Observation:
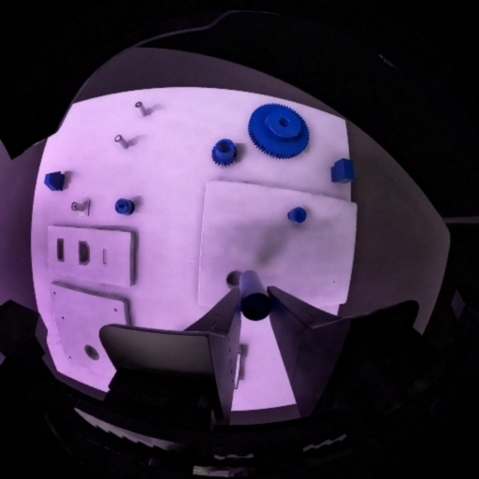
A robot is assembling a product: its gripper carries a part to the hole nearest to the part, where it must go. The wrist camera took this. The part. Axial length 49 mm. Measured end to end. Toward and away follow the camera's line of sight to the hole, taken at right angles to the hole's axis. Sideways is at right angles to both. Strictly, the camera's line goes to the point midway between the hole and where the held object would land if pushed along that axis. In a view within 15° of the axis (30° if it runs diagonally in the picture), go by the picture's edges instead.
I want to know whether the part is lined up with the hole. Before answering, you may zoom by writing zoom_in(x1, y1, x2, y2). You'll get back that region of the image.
zoom_in(200, 220, 300, 320)
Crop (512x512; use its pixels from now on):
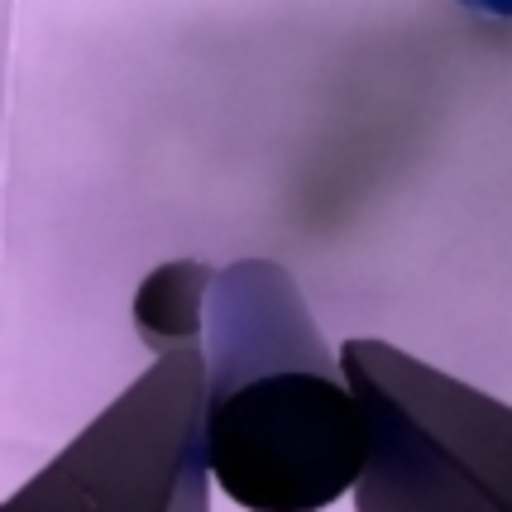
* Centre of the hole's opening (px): (185, 310)
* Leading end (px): (254, 310)
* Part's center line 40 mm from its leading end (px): (279, 412)
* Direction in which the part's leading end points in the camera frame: [-0.01, -0.06, 1.00]
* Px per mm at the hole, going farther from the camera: 5.9
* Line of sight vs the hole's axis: 16 degrees
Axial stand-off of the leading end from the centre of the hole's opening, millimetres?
Hard to tell at this size: roughly 6 to 23 mm. A closer look would settle it.
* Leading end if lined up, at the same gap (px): (198, 339)
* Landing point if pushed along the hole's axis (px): (235, 284)
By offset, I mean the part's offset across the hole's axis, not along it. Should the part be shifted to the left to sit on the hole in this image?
Yes
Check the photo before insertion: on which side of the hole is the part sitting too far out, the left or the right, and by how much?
The right, 9.2 mm
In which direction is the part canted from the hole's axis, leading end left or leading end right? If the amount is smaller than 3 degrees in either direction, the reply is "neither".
Right
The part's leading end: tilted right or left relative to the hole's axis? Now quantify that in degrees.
Right, 6 degrees
